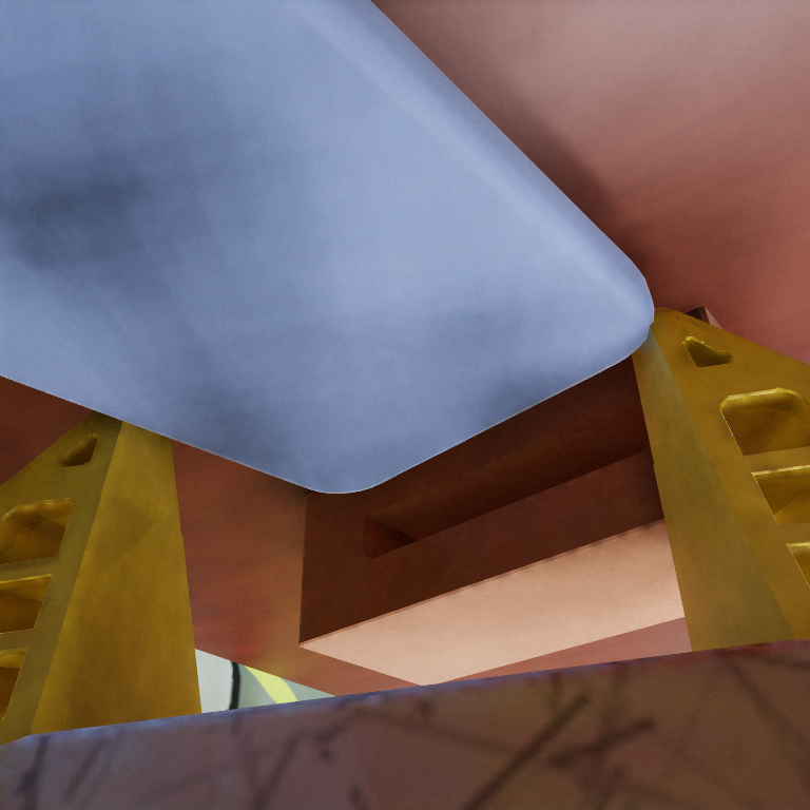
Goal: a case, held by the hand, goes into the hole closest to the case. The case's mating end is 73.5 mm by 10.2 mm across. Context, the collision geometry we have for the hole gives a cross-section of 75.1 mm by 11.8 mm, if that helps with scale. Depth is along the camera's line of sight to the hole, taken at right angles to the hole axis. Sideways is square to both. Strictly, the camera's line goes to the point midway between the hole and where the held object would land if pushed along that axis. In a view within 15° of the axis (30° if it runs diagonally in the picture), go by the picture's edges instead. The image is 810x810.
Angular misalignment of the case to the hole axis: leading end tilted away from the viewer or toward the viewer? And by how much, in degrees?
3 deg away
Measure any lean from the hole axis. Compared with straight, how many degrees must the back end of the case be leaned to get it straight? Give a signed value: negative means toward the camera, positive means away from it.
+3°
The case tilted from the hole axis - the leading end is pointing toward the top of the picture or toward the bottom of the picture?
Up
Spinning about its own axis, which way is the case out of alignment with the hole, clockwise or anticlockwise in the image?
It's out anticlockwise.
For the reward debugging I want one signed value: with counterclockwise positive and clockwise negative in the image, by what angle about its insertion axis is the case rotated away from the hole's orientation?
2°
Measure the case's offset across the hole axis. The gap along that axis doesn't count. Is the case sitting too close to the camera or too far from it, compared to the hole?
Too close
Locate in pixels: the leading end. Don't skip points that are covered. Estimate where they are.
(486, 409)
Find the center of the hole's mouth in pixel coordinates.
(490, 486)
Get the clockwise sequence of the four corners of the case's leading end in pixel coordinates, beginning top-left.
(361, 452), (632, 305), (648, 353), (365, 496)
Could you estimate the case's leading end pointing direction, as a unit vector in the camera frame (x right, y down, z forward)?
[0.65, 0.34, 0.68]
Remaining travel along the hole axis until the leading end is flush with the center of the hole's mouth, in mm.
28.0 mm
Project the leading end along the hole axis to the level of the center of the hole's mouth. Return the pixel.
(567, 467)
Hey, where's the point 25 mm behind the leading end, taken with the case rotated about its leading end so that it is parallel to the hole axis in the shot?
(396, 343)
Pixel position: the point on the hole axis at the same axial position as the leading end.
(407, 434)
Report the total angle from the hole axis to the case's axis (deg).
5
